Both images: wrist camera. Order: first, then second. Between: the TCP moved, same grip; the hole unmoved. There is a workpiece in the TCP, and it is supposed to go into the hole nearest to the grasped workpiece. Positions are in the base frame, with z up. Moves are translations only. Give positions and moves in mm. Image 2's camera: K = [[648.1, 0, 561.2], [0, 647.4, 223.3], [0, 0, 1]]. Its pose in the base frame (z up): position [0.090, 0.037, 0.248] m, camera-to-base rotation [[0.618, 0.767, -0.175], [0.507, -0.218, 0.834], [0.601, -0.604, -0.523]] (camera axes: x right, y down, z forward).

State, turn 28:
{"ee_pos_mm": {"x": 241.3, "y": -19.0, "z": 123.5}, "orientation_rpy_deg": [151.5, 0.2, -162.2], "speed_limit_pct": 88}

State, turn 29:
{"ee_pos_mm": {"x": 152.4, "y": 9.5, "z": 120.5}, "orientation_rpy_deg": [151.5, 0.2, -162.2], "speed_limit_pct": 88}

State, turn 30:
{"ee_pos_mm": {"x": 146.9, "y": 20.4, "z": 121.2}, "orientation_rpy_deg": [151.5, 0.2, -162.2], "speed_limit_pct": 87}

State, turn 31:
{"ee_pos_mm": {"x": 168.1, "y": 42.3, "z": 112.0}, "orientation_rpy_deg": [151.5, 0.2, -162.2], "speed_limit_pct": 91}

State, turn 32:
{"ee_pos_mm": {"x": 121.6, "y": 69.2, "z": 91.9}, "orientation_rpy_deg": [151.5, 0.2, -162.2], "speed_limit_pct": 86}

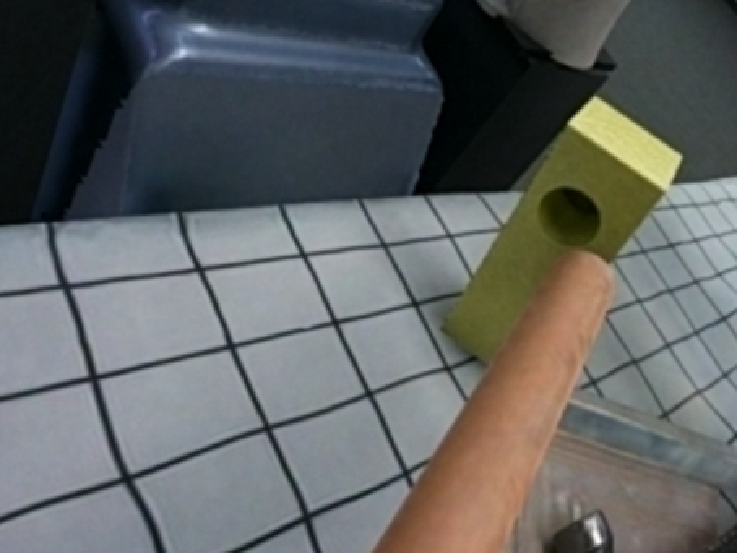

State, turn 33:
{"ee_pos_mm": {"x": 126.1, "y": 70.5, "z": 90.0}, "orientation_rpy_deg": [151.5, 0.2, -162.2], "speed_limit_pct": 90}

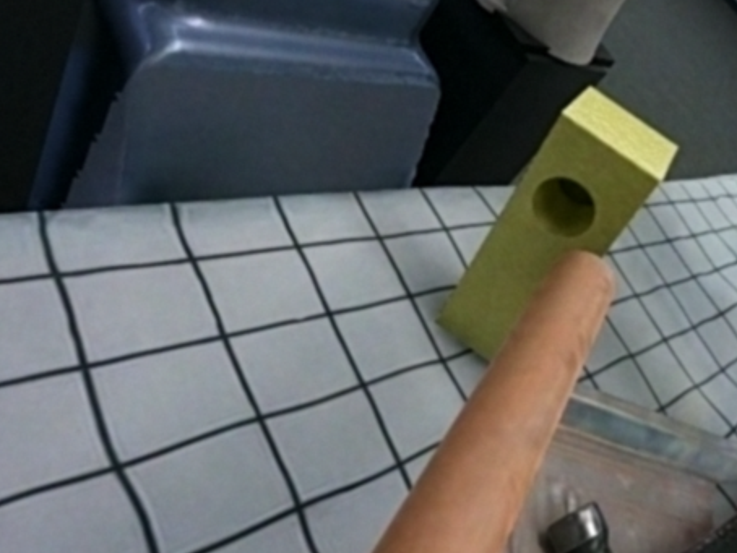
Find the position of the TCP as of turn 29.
{"x": 152.4, "y": 9.5, "z": 120.5}
